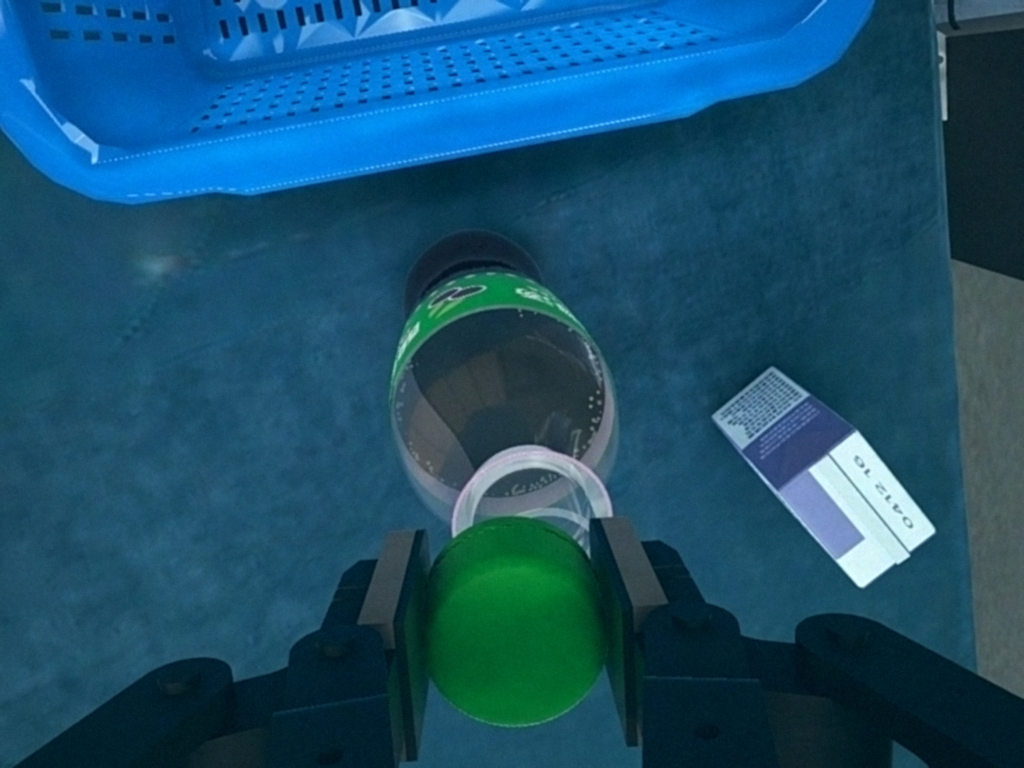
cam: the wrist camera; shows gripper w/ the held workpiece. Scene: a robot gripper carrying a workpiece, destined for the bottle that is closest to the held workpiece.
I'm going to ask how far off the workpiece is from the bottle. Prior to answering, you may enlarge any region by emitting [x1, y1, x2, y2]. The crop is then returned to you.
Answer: [290, 370, 660, 740]
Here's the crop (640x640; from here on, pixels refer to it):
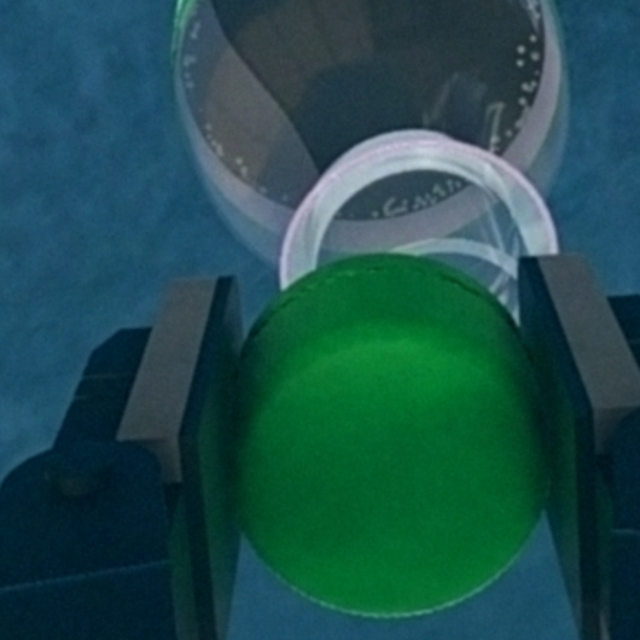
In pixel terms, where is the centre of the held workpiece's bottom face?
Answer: [384, 393]
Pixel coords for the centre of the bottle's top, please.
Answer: [439, 342]
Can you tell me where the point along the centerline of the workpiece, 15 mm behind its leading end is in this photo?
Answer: [389, 469]
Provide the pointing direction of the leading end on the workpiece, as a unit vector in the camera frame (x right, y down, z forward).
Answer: [-0.03, -0.22, 0.97]
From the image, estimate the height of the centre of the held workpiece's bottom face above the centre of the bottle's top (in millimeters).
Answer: 9.0 mm
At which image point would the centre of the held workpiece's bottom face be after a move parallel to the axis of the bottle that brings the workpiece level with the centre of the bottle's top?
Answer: [376, 347]
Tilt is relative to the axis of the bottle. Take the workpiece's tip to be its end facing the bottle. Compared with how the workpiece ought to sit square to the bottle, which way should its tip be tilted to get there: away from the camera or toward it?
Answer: Toward it
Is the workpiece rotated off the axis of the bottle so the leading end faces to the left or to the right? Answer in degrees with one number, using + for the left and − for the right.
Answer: -3
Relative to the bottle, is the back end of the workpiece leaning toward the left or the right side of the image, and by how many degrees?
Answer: Toward the left side, 3 degrees
